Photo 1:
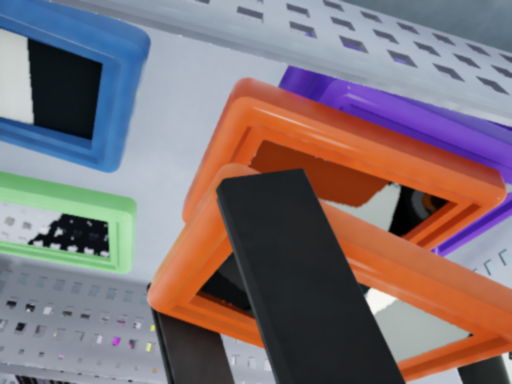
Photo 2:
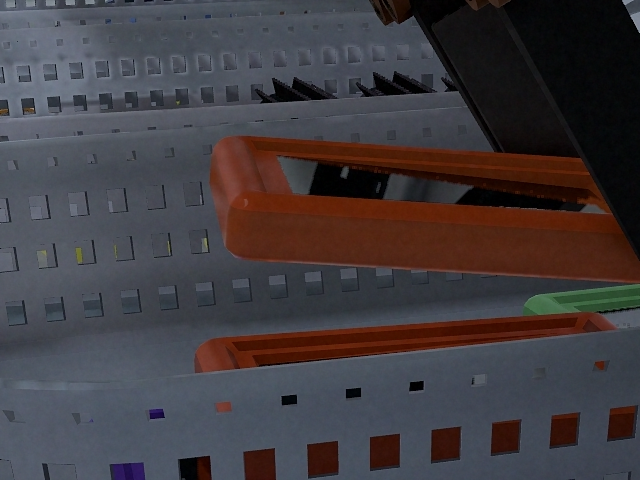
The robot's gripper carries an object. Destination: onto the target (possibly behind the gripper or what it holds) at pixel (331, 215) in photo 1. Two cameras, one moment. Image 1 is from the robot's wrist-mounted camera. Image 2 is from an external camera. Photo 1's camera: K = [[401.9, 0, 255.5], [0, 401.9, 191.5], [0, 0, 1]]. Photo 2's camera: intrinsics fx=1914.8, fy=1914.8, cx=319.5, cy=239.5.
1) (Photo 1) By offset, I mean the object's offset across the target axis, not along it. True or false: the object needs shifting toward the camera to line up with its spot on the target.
False
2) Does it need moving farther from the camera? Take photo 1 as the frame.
Yes.
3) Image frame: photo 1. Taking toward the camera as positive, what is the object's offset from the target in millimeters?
0.8 mm
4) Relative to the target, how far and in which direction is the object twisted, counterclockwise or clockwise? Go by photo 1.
It's twisted 4° clockwise.
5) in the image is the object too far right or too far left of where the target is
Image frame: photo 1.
too far left
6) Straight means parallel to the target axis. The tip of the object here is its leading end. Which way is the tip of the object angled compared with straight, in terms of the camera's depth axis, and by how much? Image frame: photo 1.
Away from the camera, 4°
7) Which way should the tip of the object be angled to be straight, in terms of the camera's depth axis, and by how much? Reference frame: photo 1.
Toward the camera, 4°
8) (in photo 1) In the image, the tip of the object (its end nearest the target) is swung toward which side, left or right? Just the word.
right
